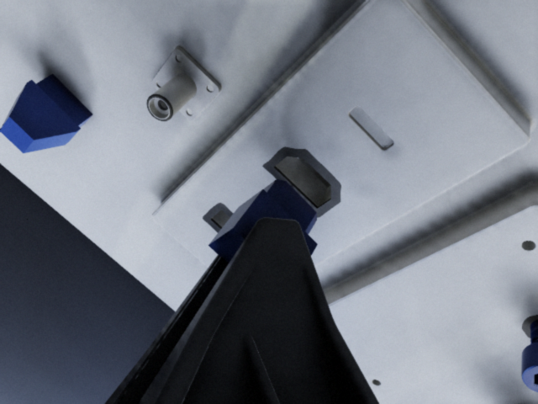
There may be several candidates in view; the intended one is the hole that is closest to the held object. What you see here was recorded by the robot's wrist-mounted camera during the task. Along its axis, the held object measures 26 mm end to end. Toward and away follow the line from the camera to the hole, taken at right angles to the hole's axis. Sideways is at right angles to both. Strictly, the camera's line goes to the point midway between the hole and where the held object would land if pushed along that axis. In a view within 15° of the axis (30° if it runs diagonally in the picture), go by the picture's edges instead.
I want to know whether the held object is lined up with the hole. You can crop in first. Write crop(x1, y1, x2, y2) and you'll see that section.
crop(220, 130, 350, 260)
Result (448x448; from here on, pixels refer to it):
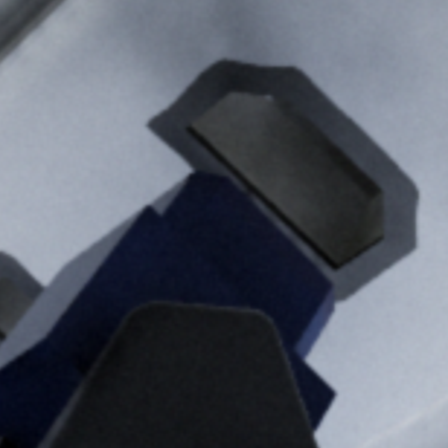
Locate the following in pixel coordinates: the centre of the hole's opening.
(295, 174)
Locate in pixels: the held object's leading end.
(251, 250)
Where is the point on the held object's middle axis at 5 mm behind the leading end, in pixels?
(226, 287)
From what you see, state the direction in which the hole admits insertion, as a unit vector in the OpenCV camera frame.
[0.36, -0.58, 0.73]
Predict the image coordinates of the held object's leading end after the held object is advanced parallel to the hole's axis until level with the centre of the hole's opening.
(287, 185)
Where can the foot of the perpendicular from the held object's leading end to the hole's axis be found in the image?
(258, 238)
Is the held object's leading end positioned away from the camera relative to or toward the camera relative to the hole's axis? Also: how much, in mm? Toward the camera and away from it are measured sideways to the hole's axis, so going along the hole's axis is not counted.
Away, 2 mm
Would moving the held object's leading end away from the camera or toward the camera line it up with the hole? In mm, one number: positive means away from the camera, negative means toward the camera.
-2
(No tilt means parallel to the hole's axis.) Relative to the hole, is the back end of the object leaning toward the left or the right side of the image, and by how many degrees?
Toward the left side, 3.5 degrees
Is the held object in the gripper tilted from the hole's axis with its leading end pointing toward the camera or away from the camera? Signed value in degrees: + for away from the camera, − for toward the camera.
-3.8
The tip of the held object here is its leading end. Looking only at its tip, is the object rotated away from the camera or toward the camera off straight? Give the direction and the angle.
Toward the camera, 3.8°
